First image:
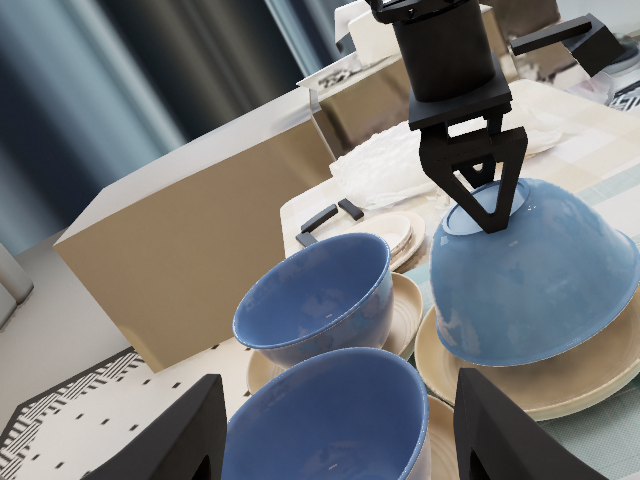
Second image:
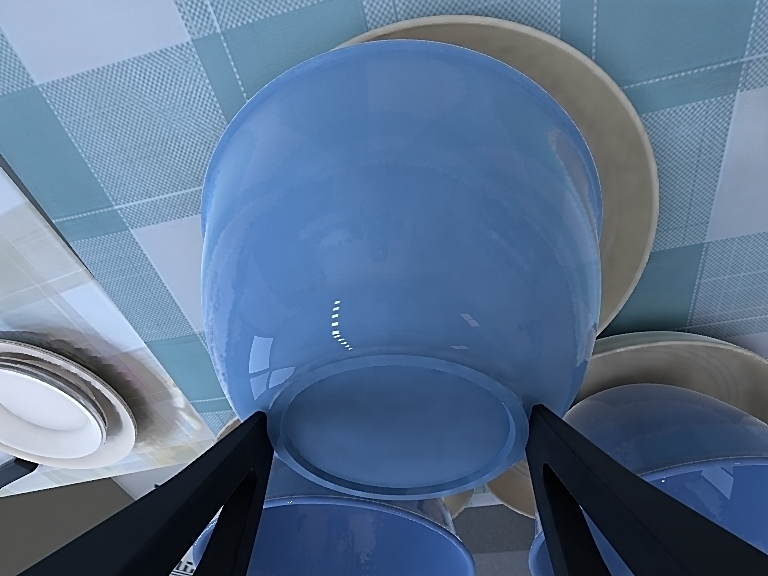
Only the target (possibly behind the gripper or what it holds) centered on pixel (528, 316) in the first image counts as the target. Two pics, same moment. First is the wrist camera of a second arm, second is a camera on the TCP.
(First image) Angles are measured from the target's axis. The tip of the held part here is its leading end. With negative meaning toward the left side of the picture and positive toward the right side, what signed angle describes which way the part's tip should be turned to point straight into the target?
-5°

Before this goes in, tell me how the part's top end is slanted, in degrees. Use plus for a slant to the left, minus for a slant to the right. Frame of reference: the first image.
+5°

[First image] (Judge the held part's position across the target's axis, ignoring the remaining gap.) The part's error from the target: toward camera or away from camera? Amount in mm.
Away from camera, 17.5 mm.

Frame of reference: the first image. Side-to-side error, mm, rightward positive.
10.3 mm

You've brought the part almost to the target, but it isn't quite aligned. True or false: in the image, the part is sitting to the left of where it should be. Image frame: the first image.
False

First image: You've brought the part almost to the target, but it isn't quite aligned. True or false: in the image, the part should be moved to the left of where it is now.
True
